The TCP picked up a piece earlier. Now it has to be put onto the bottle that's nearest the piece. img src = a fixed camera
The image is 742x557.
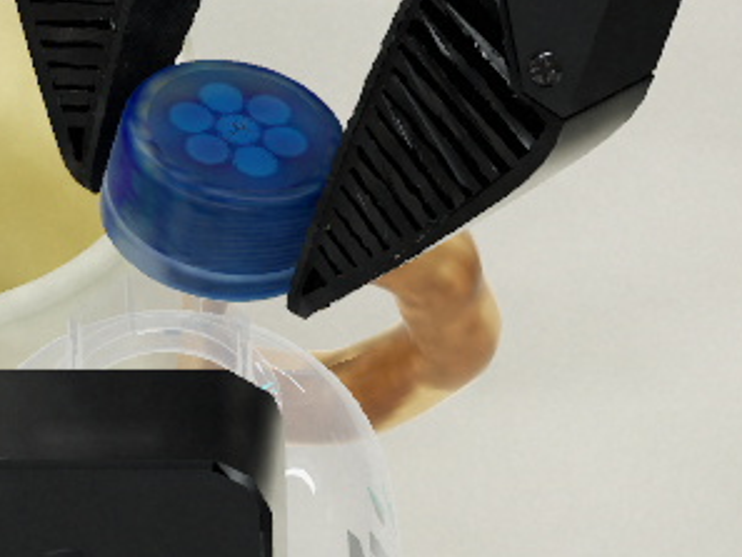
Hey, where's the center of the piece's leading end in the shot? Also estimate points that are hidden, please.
(214, 224)
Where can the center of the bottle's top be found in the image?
(156, 347)
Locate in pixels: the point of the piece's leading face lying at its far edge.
(203, 146)
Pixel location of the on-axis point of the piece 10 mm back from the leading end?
(228, 167)
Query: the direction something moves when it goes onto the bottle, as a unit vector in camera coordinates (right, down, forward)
[0.02, 0.55, 0.83]
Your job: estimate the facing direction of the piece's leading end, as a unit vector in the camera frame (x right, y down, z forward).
[-0.20, 0.71, 0.67]
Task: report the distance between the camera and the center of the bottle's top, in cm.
101.9 cm
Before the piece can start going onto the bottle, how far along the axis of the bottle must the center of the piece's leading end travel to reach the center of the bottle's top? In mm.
13 mm
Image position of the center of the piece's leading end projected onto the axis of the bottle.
(152, 289)
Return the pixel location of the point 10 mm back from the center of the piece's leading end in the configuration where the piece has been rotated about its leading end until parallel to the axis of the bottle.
(211, 178)
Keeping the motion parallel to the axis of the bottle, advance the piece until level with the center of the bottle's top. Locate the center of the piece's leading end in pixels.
(218, 282)
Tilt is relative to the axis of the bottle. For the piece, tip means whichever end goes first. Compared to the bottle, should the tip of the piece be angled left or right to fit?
Right.
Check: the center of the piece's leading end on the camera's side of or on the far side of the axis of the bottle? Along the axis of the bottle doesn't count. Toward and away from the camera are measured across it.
far side
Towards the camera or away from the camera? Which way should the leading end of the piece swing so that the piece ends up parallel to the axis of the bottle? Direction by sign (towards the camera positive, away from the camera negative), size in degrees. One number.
-12
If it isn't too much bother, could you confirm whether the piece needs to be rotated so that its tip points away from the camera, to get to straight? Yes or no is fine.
Yes
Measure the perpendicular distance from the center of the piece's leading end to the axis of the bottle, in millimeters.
13
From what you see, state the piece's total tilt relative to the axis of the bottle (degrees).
18
